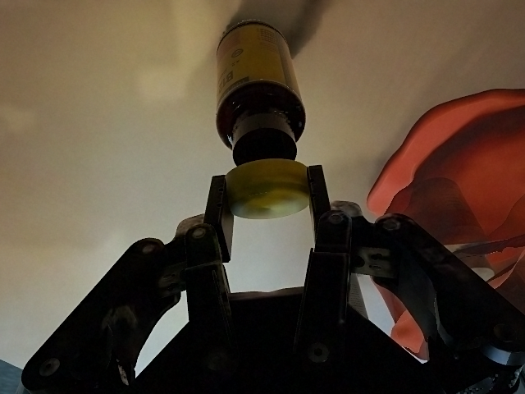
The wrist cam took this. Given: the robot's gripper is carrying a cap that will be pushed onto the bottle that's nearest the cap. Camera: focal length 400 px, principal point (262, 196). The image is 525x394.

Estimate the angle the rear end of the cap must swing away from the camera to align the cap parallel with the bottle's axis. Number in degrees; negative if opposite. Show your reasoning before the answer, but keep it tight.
Leading end at (266, 177)
10 mm back along its center line: (268, 197)
If it were straight, that would be at (268, 193)
The difference has a component of 5.8 px farther from the camera
At about 1.51 px/mm, that's 5.8 / 1.51 = 3.8 mm
Its rear end leans asin(3.8 / 10) = 22° that way, so its leading end points closer to the camera
=> -22

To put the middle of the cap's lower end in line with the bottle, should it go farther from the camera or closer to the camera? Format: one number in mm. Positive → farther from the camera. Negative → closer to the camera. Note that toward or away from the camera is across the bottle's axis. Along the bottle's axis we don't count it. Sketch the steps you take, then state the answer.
Leading end at (266, 177), bottle at (265, 154)
Gap along the axis ≈ 19.1 mm
Pushed straight on, it lands at (264, 151)
Its miss has a component of 2.8 px closer to the camera
Scale that way ≈ 1.52 px/mm
Offset = 2.8 / 1.52 = 1.8 mm
=> 1.8
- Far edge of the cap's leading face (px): (268, 193)
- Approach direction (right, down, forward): [-0.07, -0.72, 0.69]
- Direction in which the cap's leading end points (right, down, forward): [-0.10, -0.93, 0.36]
